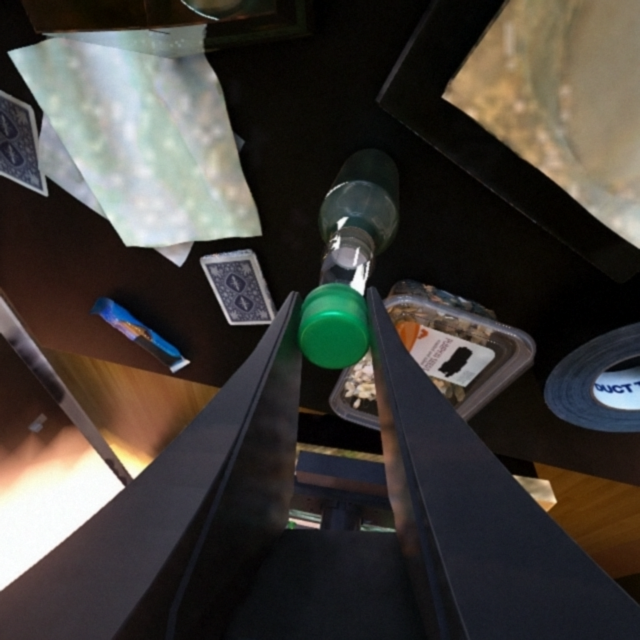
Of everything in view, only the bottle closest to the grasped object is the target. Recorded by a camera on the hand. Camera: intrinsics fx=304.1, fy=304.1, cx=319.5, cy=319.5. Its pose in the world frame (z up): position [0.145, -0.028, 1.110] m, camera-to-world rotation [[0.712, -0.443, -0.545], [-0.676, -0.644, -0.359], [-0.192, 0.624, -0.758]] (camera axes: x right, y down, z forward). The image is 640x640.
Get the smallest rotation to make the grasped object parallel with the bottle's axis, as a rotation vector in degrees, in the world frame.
[-1, -9, 0]
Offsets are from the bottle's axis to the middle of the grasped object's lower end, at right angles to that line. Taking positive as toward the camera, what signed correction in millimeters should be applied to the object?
+2 mm
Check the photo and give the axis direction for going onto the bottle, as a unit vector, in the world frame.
[0.00, 0.00, -1.00]
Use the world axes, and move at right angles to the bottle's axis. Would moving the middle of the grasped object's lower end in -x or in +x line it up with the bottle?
+x
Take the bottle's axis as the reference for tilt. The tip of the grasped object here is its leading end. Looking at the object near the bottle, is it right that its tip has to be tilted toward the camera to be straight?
Yes
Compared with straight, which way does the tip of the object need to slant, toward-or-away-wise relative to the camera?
Toward the camera
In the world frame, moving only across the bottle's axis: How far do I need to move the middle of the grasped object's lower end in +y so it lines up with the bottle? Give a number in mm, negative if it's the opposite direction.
+1
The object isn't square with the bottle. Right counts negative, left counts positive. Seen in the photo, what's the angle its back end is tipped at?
-6°
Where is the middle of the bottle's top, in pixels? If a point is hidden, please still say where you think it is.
(342, 282)
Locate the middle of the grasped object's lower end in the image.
(334, 312)
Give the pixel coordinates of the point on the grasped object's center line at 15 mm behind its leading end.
(333, 335)
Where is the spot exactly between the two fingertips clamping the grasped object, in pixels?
(330, 294)
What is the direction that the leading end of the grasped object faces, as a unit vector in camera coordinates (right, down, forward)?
[0.07, -0.56, 0.83]
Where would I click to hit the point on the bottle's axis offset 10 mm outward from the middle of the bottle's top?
(338, 296)
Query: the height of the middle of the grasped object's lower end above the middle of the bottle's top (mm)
18 mm
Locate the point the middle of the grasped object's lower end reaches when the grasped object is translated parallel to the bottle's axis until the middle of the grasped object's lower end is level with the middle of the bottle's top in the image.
(341, 287)
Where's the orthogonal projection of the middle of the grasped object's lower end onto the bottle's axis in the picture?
(335, 307)
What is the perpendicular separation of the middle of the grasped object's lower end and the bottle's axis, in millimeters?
2 mm
